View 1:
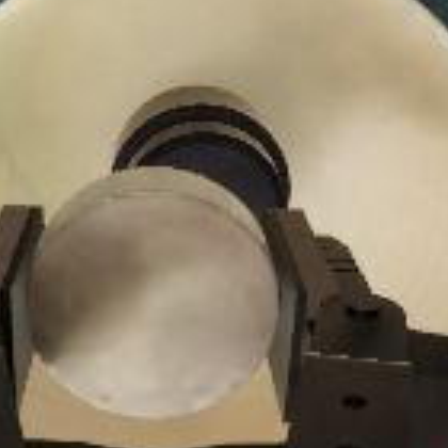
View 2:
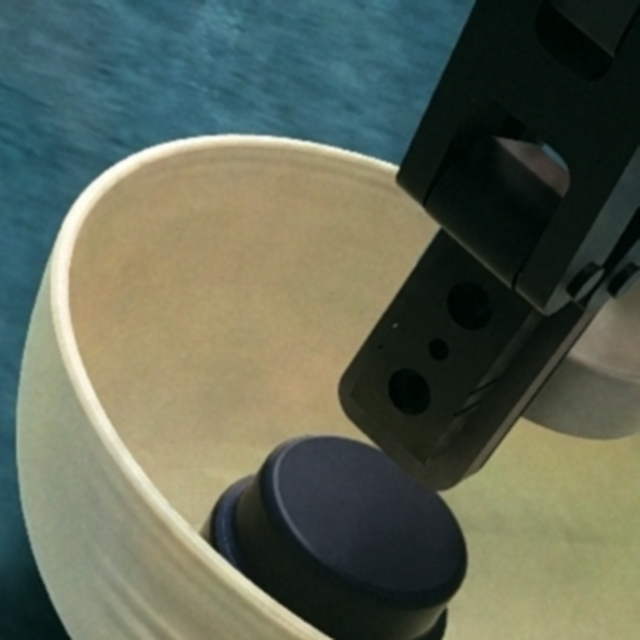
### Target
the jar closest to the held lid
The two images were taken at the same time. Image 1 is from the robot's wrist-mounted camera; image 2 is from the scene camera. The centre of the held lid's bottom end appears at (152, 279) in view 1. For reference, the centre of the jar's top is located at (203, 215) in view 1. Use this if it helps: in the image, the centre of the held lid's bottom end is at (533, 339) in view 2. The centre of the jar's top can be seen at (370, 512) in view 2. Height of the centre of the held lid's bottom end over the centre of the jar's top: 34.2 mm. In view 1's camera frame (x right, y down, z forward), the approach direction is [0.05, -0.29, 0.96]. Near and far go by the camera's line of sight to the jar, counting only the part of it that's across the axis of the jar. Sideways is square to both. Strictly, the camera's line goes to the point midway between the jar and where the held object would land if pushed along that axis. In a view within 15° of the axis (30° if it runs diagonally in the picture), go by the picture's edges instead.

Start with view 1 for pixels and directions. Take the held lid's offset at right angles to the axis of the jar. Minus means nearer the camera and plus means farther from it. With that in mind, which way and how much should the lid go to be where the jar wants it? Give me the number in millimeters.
+3.5 mm
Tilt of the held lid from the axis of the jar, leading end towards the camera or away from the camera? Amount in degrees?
away, 1°
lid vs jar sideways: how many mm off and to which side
10.3 mm, left
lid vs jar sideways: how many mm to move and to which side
10.3 mm, right
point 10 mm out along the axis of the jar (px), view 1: (206, 235)
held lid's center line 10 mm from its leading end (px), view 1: (152, 306)
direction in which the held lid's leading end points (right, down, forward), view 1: [0.06, -0.27, 0.96]
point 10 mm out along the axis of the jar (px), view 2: (402, 466)
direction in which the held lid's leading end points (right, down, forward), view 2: [-0.40, 0.67, 0.62]
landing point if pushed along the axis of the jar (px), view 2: (418, 499)
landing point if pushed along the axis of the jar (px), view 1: (151, 204)
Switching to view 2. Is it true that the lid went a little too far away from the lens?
Yes
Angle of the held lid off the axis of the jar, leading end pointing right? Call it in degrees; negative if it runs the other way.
-1
